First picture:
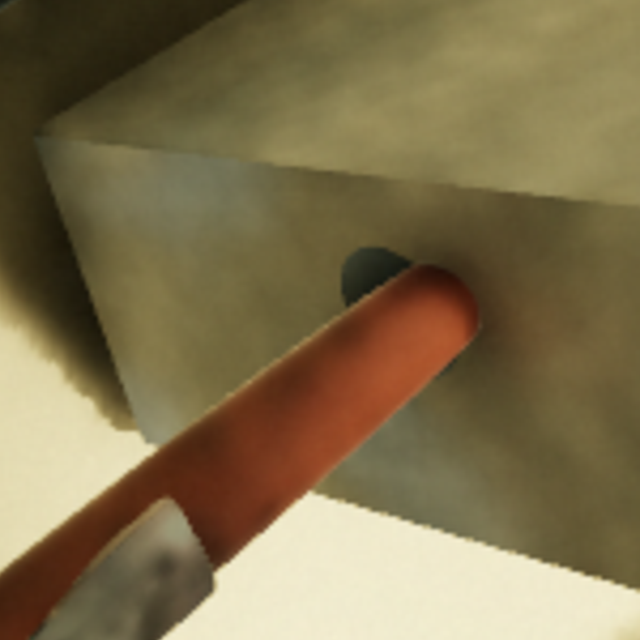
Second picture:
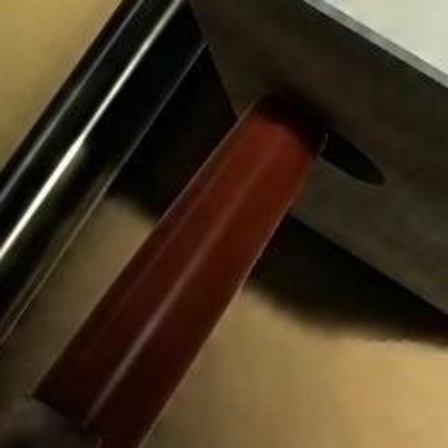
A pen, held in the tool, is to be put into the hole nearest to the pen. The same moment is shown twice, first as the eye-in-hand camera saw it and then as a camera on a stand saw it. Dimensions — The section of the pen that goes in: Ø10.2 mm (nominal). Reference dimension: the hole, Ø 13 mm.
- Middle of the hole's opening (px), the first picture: (398, 313)
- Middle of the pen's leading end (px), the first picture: (445, 299)
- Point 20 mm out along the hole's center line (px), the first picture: (222, 431)
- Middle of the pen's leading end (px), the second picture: (295, 114)
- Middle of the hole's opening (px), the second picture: (330, 147)
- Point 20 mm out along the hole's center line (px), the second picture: (211, 314)
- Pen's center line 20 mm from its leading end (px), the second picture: (175, 290)
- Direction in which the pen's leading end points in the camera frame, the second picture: [0.49, -0.79, 0.37]
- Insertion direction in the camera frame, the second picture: [0.54, -0.79, 0.30]
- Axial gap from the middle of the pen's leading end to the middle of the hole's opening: 0.8 mm
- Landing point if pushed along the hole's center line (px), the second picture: (300, 108)
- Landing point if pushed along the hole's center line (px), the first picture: (451, 294)
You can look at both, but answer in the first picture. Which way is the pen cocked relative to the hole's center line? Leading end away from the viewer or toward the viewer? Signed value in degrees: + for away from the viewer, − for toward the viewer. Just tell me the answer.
2
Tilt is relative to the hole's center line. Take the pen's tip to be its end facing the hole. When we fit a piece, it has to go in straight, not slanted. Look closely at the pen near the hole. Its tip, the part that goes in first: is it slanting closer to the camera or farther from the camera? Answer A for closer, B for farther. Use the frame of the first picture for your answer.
B
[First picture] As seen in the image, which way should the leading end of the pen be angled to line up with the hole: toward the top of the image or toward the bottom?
bottom
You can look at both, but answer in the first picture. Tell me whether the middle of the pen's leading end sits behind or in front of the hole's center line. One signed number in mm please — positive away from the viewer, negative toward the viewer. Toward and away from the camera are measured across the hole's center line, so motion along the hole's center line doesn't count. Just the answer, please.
-7.5
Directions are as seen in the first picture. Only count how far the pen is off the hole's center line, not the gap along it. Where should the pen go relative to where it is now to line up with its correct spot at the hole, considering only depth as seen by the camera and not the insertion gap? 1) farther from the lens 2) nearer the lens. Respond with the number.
1
